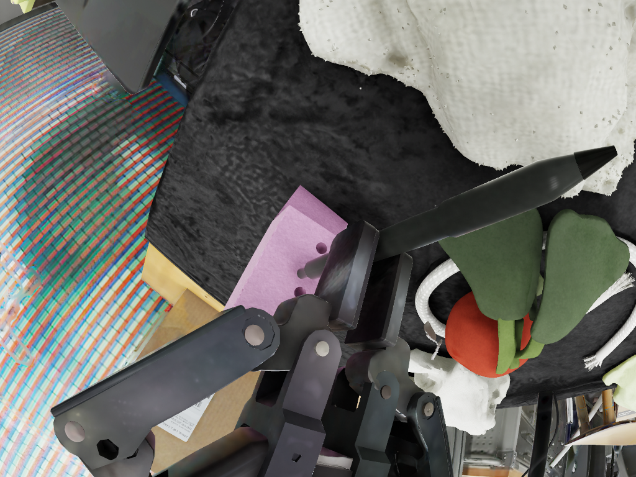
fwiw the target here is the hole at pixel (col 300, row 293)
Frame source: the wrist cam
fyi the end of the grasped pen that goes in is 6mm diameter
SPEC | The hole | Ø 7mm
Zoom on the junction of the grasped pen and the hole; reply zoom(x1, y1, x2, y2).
zoom(260, 220, 360, 320)
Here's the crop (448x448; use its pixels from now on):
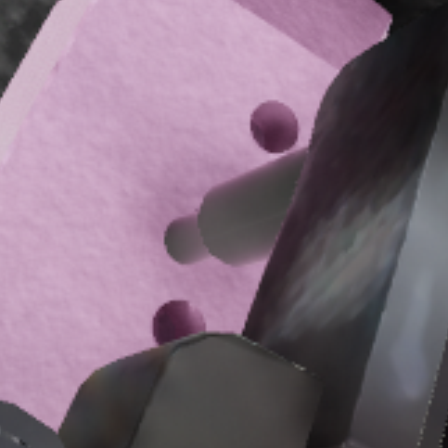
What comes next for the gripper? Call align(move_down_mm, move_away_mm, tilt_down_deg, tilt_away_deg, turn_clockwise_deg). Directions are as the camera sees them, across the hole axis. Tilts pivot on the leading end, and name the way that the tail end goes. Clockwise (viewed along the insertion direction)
align(10.0, -2.7, 1, -4, 0)
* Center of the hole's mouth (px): (179, 328)
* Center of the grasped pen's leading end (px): (186, 241)
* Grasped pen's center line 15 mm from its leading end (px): (246, 220)
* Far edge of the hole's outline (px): (205, 321)
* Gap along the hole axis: 3 mm
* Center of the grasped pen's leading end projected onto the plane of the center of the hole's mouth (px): (178, 243)
